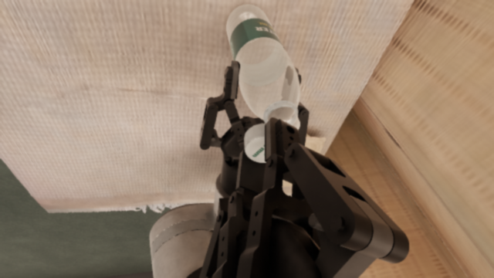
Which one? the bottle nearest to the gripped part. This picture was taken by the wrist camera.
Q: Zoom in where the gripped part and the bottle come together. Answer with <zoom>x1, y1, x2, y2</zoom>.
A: <zoom>170, 60, 320, 210</zoom>
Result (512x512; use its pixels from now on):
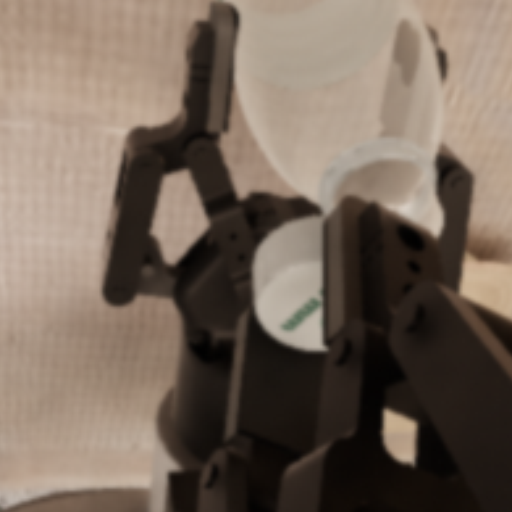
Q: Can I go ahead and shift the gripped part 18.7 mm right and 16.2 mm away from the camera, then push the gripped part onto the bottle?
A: Not yet. Tilt the gripped part's tail end 8° right and 3° away from the camera, pivoting on its leading end. Then make that move, and push it straight on.
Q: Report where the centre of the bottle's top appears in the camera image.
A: (393, 229)
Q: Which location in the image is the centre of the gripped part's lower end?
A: (321, 265)
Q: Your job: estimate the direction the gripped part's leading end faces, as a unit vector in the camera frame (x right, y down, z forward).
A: [0.01, -0.72, 0.70]
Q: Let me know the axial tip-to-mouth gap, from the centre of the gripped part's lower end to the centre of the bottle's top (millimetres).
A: 19.1 mm
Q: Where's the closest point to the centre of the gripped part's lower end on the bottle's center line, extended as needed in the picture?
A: (413, 285)
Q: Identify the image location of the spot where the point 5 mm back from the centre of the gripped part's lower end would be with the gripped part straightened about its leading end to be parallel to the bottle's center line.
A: (326, 281)
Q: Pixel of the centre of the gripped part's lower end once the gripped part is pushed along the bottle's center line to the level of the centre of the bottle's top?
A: (306, 208)
